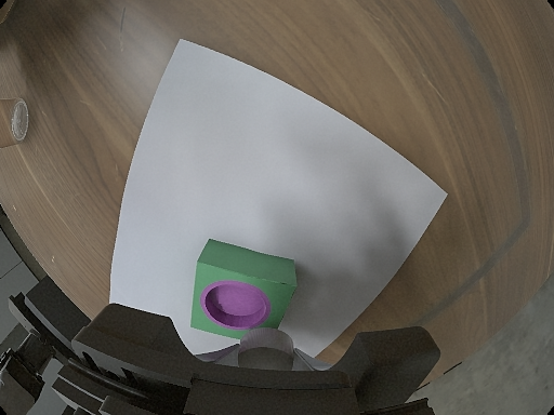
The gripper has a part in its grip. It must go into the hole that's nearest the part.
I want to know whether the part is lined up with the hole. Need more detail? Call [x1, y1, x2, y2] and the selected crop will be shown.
[190, 215, 390, 415]
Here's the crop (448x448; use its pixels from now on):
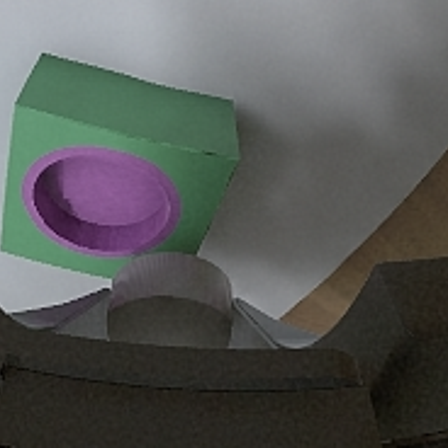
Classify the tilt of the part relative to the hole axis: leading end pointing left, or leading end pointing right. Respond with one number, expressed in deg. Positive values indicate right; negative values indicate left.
+2
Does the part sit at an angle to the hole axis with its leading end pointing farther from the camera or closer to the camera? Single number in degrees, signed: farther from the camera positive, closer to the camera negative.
+5
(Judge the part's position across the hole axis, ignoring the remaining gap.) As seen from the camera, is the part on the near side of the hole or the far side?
far
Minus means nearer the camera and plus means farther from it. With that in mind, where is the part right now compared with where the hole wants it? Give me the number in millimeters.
+26.3 mm
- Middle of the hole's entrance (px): [100, 207]
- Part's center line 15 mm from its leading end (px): [172, 328]
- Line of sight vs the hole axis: 46°
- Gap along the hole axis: 9.2 mm
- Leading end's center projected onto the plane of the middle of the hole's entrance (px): [175, 270]
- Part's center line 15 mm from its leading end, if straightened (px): [173, 331]
